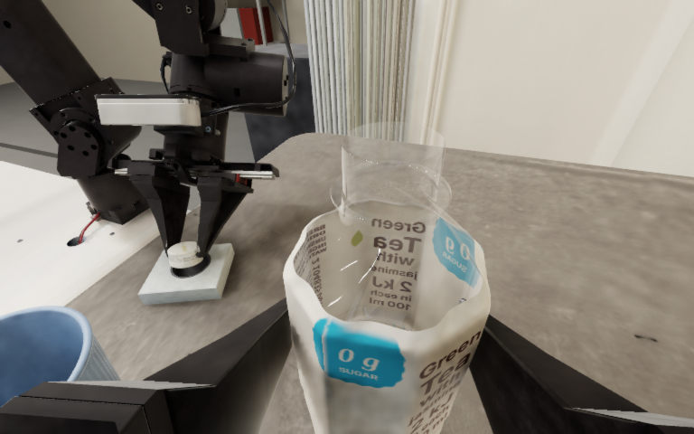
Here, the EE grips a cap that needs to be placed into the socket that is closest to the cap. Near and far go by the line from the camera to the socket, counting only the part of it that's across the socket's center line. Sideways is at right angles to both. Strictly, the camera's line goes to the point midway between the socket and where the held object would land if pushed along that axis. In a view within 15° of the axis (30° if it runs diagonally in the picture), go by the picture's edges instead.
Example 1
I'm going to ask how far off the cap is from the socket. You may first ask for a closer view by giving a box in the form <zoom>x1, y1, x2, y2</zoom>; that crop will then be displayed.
<zoom>120, 220, 220, 320</zoom>
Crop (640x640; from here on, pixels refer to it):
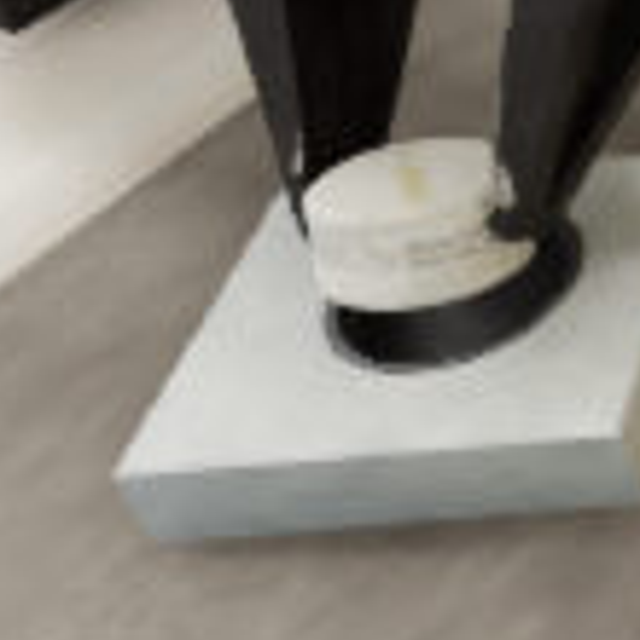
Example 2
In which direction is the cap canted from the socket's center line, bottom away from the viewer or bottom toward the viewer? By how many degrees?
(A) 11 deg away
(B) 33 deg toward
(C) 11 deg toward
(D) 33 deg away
C
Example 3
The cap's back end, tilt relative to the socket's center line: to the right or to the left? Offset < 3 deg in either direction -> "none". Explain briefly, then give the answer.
Bottom at [429, 262]
10 mm back along its center line: [419, 205]
If it were straight, that would be at [407, 216]
The difference has a component of 14.7 px to the right
At about 7.34 px/mm, that's 14.7 / 7.34 = 2.0 mm
Its back end leans asin(2.0 / 10) = 12° that way, so its bottom points to the left
Final answer: right
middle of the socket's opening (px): [455, 283]
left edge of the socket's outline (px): [338, 332]
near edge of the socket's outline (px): [485, 346]
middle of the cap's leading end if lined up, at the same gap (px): [445, 260]
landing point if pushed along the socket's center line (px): [440, 285]
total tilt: 16 deg
